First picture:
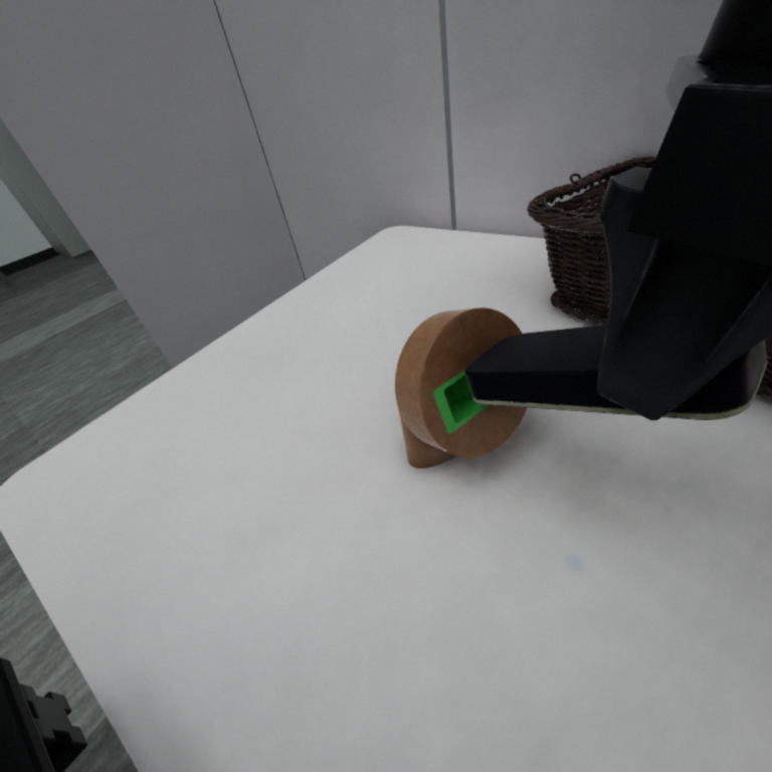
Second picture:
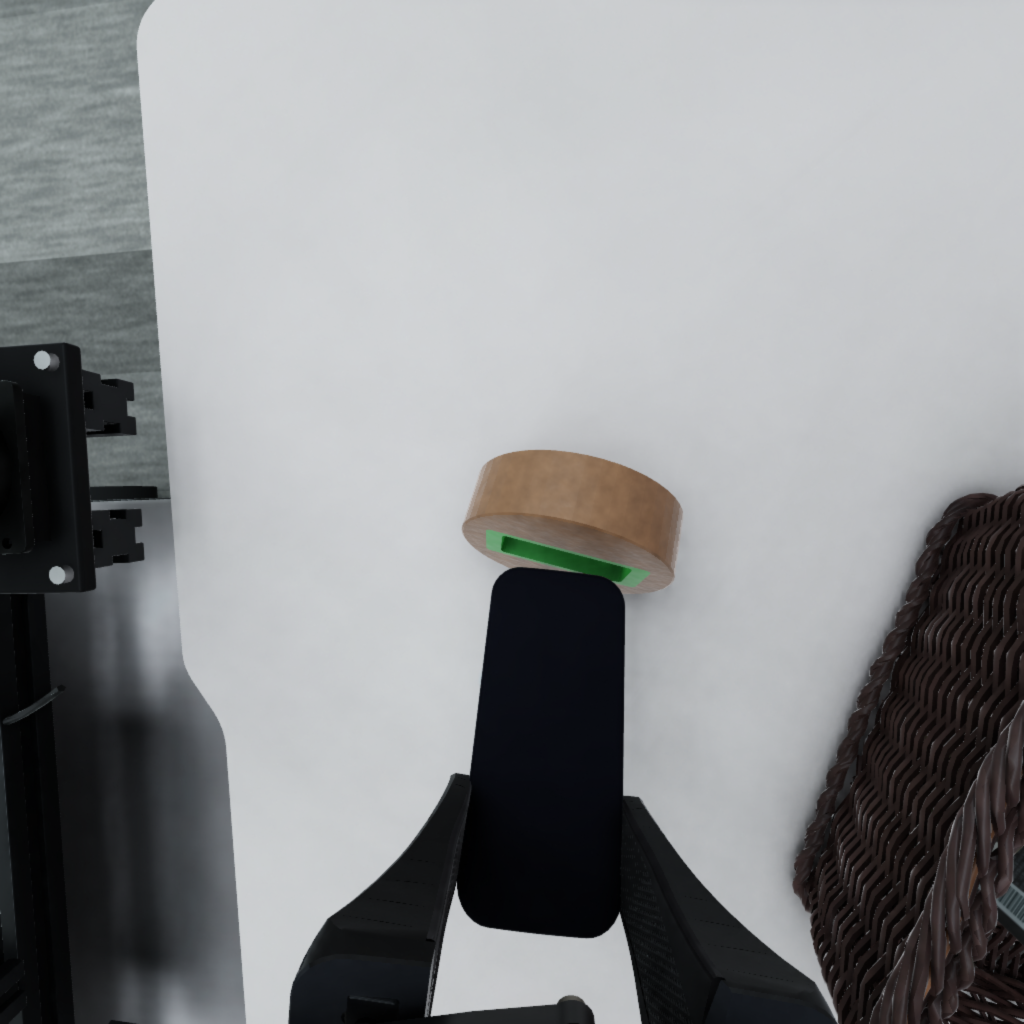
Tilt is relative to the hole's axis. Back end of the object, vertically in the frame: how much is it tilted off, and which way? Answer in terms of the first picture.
6°, up

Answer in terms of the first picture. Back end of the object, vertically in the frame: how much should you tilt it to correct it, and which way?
6°, down

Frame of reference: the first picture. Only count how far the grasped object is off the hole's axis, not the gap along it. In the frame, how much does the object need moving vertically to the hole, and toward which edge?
10 mm, toward the bottom edge

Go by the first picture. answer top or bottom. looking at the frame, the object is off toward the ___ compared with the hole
top

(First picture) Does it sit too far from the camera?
No.

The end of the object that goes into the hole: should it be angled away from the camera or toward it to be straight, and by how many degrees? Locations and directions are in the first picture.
Away from the camera, 7°

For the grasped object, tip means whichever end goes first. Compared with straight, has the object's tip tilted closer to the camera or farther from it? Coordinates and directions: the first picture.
Closer to the camera.

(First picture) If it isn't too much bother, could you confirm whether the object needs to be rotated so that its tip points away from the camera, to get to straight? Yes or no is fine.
Yes
